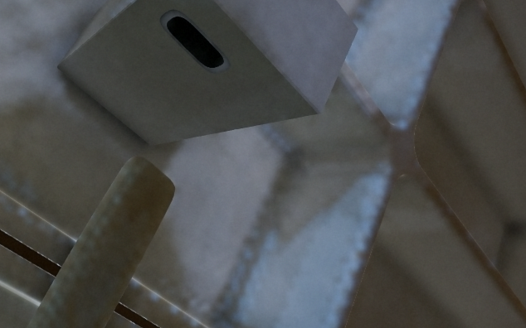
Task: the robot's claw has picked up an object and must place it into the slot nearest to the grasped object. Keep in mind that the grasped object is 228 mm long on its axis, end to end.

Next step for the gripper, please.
Tilt the object's rear end 5.5° farther from the camera, pivoting on its leading end. Move the object 7.0 mm left and 6.0 mm closer to the camera. Then push it straight in.
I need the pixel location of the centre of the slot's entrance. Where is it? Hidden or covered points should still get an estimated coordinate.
[195, 43]
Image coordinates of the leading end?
[156, 168]
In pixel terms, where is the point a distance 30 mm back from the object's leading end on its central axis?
[91, 282]
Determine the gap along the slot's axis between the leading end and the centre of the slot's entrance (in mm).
31.3 mm
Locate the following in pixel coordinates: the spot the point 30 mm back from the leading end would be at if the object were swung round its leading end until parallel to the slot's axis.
[91, 283]
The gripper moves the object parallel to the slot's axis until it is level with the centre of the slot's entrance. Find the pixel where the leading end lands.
[212, 69]
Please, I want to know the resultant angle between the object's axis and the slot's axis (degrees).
5.5°
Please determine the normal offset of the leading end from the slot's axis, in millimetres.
9.2 mm
